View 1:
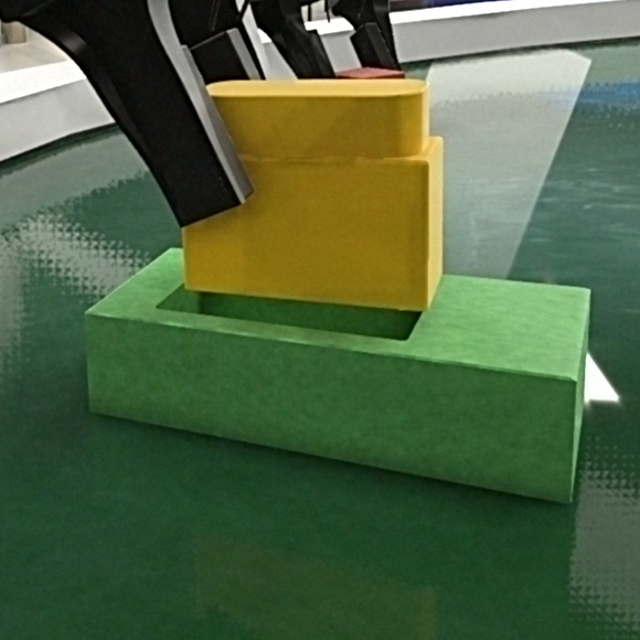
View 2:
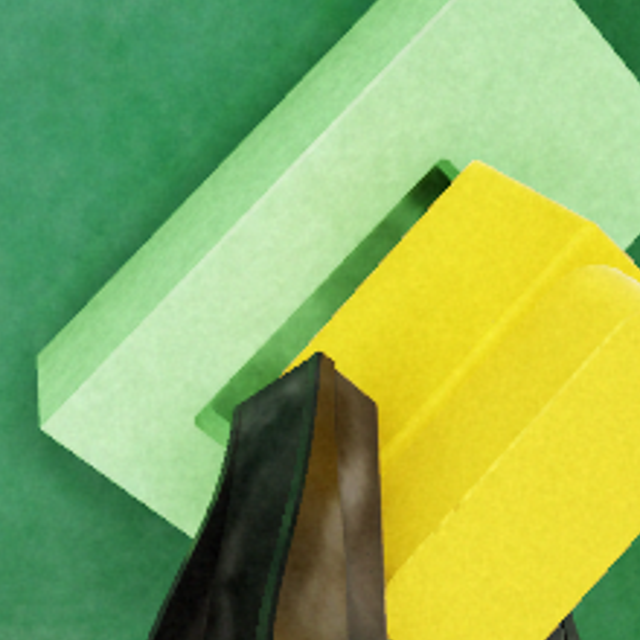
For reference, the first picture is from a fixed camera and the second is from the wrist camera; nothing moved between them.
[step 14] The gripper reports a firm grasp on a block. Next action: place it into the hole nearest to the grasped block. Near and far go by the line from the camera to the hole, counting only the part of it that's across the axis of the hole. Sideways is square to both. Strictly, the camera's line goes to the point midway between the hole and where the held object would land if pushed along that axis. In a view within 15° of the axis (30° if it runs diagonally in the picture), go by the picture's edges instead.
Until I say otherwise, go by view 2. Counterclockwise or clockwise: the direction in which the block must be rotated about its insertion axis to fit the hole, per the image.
clockwise

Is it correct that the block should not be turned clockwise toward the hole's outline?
No

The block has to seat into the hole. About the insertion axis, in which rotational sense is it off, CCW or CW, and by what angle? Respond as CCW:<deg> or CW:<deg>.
CCW:2

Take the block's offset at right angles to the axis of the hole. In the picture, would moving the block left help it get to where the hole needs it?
Yes

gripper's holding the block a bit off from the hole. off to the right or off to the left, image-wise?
to the right
